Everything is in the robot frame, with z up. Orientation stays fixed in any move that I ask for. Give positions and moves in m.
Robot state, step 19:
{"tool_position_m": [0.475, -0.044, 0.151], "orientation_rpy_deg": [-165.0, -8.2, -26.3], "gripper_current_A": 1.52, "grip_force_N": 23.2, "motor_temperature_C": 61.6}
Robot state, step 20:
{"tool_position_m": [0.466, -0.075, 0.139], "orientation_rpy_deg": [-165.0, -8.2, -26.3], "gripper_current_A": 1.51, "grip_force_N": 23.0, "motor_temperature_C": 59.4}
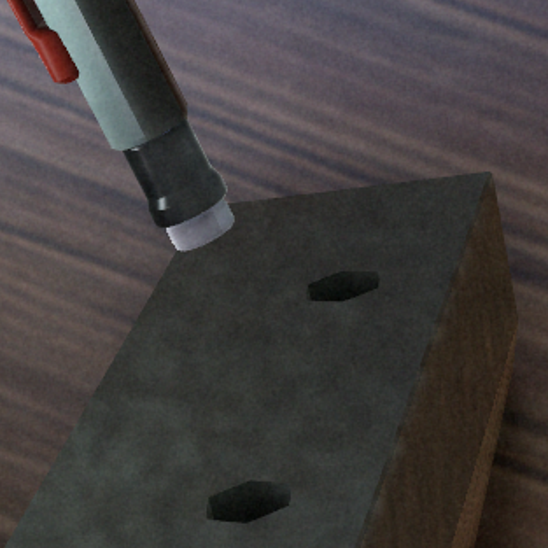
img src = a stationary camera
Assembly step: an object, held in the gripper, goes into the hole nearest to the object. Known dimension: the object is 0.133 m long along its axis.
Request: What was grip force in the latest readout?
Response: 23.0 N
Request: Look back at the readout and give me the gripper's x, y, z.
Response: [0.466, -0.075, 0.139]
